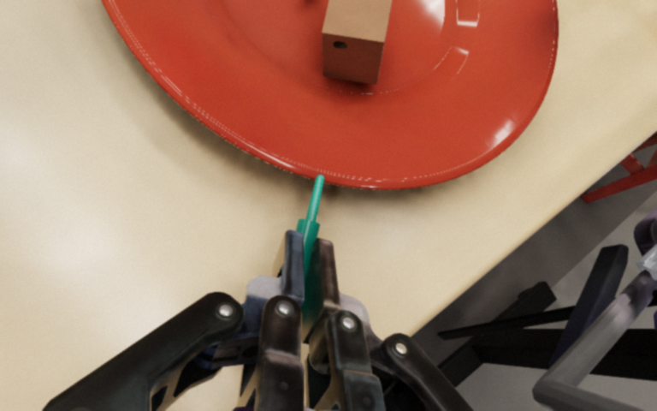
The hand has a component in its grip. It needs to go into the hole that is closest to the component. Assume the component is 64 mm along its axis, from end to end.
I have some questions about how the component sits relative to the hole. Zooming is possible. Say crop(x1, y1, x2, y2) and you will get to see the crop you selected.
crop(170, 0, 460, 290)
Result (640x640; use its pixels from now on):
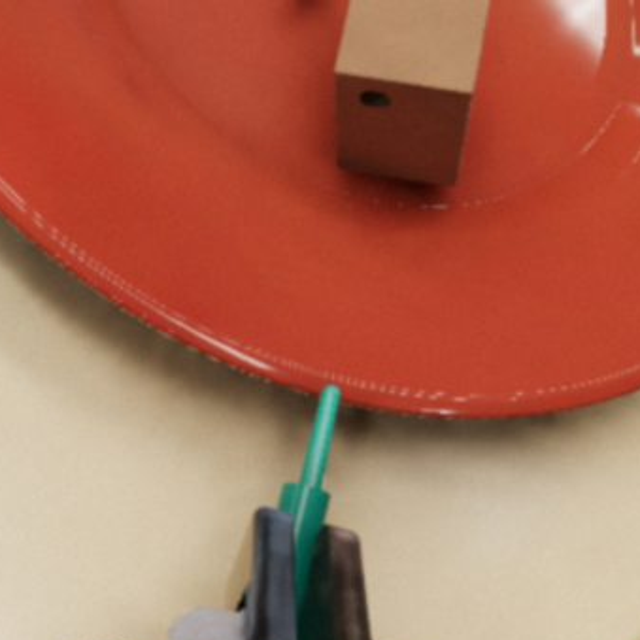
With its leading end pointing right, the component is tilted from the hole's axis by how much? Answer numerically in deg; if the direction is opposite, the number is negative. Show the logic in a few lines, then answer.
Leading end at (332, 386)
30 mm back along its center line: (299, 532)
If it were straight, that would be at (302, 531)
The difference has a component of 3.1 px left
At about 5.28 px/mm, that's 3.1 / 5.28 = 0.6 mm
Its rear end leans asin(0.6 / 30) = 1° that way, so its leading end points right
Answer: +1
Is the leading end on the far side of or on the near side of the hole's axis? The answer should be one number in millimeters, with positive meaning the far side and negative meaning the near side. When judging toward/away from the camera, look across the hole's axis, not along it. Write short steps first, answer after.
Leading end at (332, 386), hole at (374, 99)
Gap along the axis ≈ 64.5 mm
Pushed straight in, it lands at (389, 113)
Its miss has a component of 10.9 px to the far side
Scale that way ≈ 2.89 px/mm
Offset = 10.9 / 2.89 = 3.8 mm
Answer: +3.8
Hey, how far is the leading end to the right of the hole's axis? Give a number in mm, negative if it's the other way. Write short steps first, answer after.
Leading end at (332, 386), hole at (374, 99)
Gap along the axis ≈ 64.5 mm
Pushed straight in, it lands at (389, 113)
Its miss has a component of 17.2 px right
Scale that way ≈ 4.67 px/mm
Offset = 17.2 / 4.67 = 3.7 mm
Answer: +3.7
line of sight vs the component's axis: 71 degrees
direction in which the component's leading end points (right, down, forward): [0.21, -0.94, 0.26]
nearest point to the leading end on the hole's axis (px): (315, 375)
